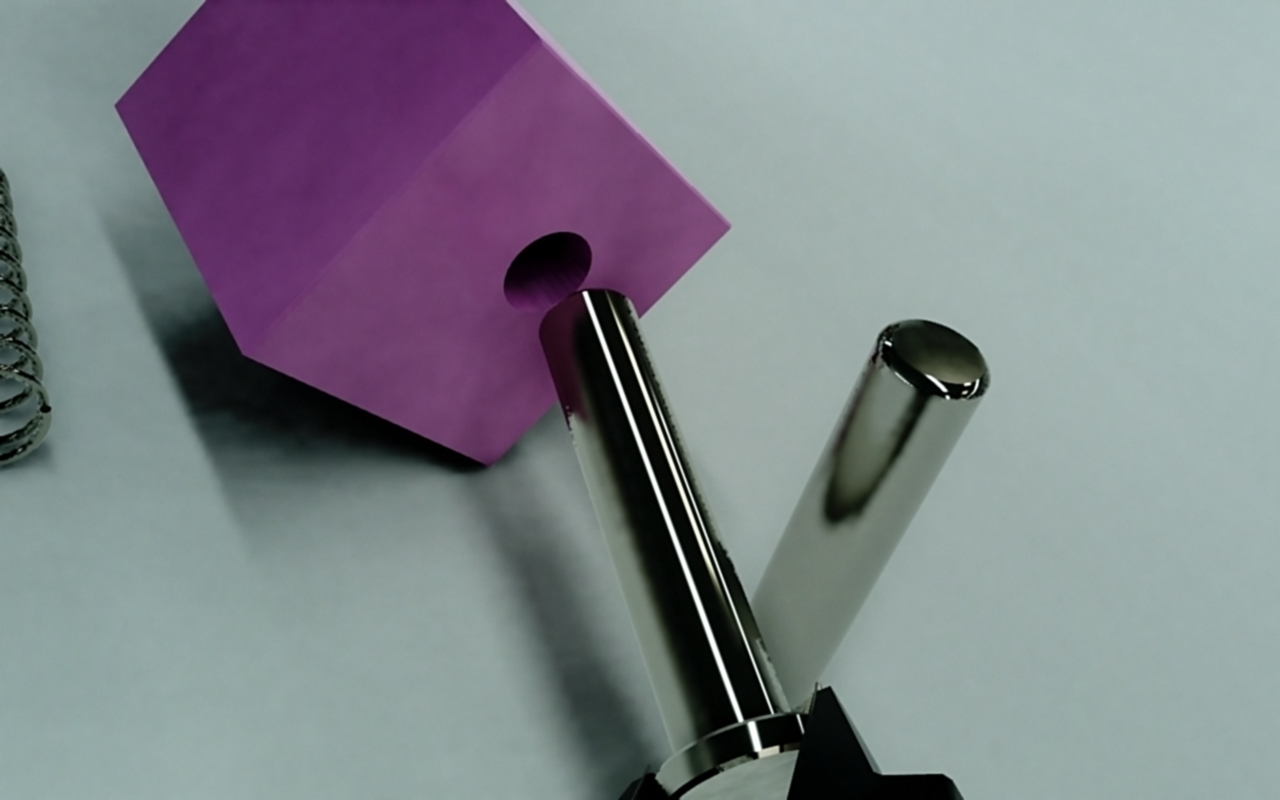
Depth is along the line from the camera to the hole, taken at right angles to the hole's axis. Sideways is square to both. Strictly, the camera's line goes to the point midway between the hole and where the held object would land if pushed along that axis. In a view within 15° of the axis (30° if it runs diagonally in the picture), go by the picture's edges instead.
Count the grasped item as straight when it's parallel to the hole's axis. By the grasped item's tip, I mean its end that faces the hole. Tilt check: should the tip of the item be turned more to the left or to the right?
left

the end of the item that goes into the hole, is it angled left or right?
right

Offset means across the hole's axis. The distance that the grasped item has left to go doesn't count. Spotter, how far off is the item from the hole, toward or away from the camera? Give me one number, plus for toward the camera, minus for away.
+2 mm

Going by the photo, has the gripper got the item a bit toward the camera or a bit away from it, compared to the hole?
A bit toward the camera, 2 mm.

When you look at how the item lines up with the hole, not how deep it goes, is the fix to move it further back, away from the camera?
Yes
